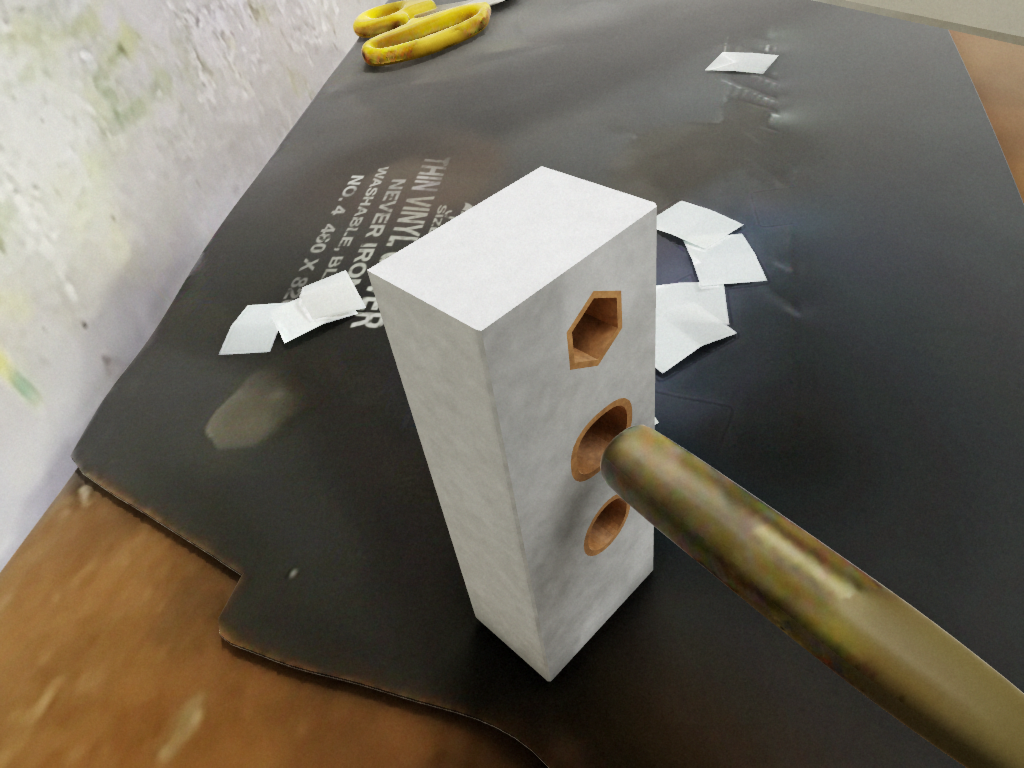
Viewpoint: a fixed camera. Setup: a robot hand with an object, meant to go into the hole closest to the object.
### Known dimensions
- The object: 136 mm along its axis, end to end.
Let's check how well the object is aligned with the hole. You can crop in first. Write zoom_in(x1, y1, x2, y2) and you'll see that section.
zoom_in(470, 350, 810, 690)
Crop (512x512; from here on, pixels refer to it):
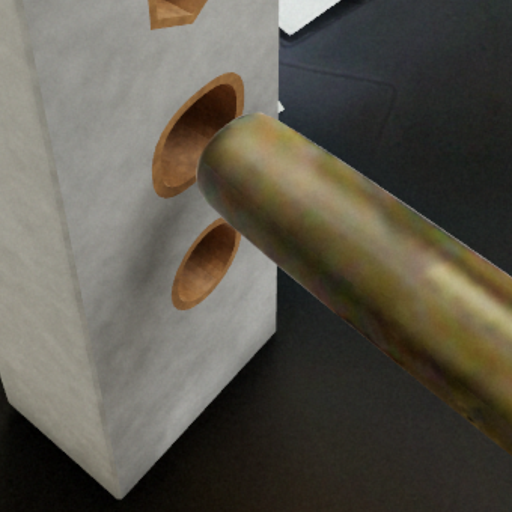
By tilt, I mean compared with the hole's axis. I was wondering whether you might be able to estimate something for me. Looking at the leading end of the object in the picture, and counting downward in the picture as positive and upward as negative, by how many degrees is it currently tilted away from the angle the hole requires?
-6°
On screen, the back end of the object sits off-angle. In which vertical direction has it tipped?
Down
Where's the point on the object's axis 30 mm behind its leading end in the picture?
(446, 315)
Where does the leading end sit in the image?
(222, 146)
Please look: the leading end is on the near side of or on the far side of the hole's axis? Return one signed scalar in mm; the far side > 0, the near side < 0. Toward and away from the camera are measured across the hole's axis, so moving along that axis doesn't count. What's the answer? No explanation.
-1.8
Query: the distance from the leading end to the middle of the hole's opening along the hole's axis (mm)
4.1 mm
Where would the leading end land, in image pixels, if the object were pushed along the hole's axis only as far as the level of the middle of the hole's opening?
(194, 130)
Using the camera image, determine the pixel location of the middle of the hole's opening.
(199, 135)
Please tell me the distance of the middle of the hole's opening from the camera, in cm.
12.8 cm
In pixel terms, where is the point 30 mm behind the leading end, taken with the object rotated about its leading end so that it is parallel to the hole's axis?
(463, 288)
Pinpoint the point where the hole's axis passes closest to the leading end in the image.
(227, 151)
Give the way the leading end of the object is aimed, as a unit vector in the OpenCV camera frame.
[-0.65, -0.50, 0.57]
